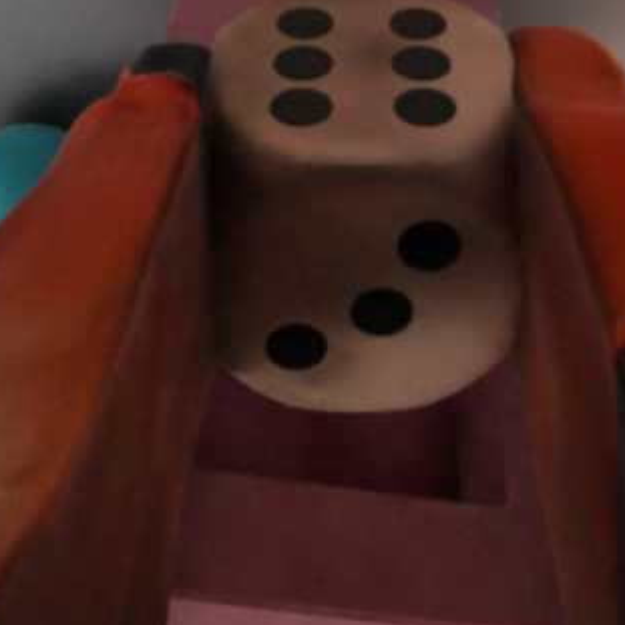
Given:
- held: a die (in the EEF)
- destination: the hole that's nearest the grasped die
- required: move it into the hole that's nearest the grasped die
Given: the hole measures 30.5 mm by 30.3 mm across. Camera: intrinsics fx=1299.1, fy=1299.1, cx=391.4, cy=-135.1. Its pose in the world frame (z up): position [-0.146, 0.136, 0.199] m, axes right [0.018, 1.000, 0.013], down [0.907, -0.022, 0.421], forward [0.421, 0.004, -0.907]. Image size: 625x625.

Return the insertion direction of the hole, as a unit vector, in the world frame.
[0.98, -0.21, 0.00]

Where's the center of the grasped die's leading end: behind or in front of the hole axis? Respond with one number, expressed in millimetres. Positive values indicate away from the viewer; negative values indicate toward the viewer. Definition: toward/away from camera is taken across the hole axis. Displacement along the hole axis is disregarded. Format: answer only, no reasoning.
-3.4

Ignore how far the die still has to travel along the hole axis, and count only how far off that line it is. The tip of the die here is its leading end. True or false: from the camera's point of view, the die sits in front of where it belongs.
True

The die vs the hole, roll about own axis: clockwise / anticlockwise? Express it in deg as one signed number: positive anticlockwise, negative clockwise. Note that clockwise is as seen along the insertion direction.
1.6

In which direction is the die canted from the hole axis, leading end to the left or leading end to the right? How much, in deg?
right, 9.0 degrees

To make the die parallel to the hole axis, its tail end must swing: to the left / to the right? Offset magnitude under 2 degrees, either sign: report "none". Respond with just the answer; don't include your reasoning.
right

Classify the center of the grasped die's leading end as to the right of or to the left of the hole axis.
left

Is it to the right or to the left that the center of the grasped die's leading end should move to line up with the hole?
right

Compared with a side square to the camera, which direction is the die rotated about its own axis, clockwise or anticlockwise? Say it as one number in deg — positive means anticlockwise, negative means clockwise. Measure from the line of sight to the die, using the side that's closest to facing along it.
1.4

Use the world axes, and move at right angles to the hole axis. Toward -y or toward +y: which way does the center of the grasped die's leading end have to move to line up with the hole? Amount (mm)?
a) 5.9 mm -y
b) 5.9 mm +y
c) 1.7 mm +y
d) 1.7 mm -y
c

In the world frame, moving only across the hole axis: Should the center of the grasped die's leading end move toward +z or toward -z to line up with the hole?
-z

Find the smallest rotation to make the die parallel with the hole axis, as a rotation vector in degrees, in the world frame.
[0, -2, -9]

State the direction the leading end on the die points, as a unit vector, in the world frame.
[1.00, -0.04, -0.04]

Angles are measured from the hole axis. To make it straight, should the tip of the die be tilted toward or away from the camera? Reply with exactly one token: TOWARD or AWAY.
TOWARD

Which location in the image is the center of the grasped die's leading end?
(357, 301)

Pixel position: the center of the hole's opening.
(354, 365)

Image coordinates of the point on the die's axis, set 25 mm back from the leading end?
(361, 96)

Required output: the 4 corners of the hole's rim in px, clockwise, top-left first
(225, 245), (485, 283), (508, 509), (190, 467)

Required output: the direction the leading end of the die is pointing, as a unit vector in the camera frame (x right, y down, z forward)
[-0.03, 0.89, 0.45]

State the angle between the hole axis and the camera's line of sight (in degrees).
44.9 degrees

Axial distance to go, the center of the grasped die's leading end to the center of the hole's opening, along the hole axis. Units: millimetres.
11.5 mm

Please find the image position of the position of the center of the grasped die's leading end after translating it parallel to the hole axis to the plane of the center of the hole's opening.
(337, 386)

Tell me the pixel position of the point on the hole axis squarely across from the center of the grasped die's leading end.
(374, 281)
